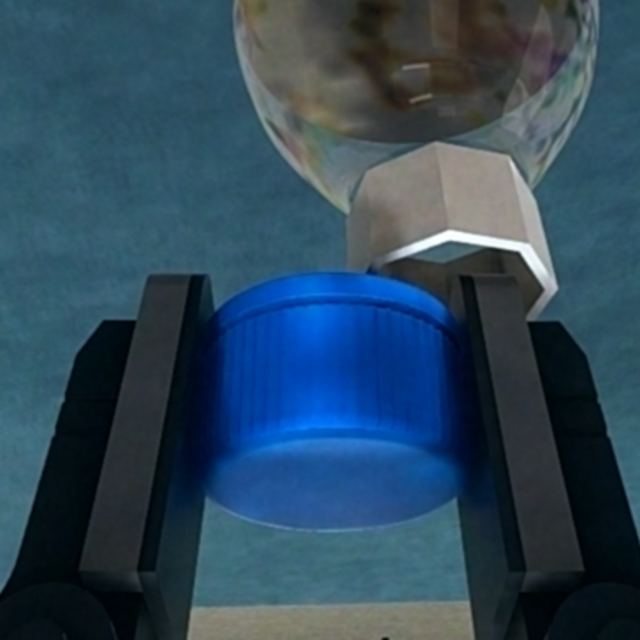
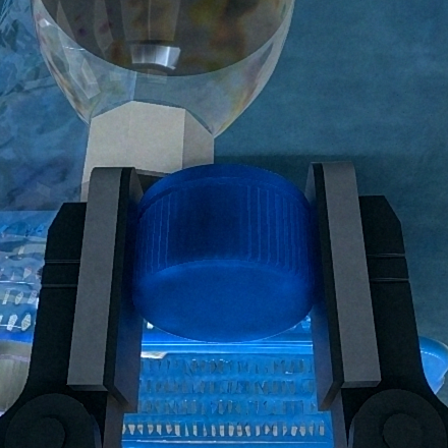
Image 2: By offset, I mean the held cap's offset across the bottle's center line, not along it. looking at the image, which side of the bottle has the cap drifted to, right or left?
right

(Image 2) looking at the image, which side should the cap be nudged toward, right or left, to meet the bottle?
left

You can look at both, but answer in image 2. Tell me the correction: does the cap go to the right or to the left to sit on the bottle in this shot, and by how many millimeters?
To the left, 14.4 millimeters

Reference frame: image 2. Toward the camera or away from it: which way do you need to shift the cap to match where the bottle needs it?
Away

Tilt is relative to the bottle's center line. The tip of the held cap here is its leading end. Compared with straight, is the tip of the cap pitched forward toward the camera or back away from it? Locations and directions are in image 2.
The tip is pitched back away from the camera.
